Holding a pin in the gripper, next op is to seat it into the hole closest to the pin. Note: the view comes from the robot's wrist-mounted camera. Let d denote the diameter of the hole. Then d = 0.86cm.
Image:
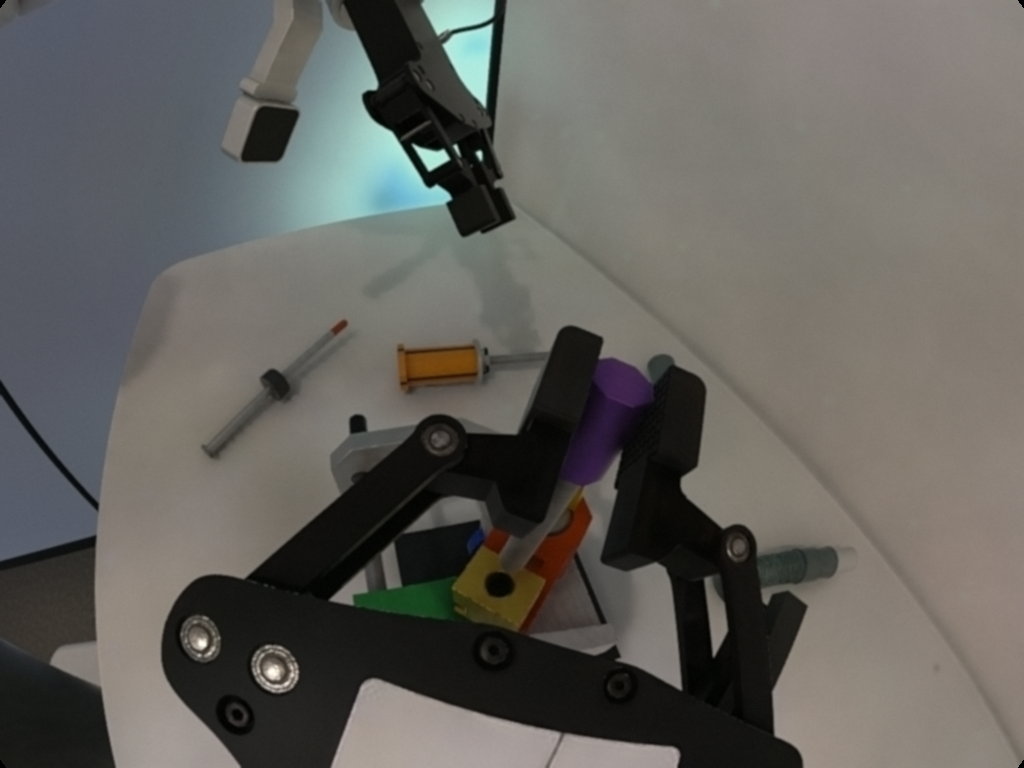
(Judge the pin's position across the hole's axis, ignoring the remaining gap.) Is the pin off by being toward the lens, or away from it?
Away from the lens, 4.0 mm.

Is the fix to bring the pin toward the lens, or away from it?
Toward the lens, 4.0 mm.

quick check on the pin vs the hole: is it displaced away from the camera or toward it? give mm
away from the camera, 4.0 mm

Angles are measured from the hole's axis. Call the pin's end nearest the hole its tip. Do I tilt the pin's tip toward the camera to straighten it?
No.

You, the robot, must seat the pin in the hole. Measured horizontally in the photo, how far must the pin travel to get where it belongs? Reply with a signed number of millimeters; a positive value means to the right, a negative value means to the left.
-1.4 mm

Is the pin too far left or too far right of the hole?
right

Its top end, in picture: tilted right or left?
right

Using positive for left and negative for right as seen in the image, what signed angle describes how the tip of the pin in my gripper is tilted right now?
10°
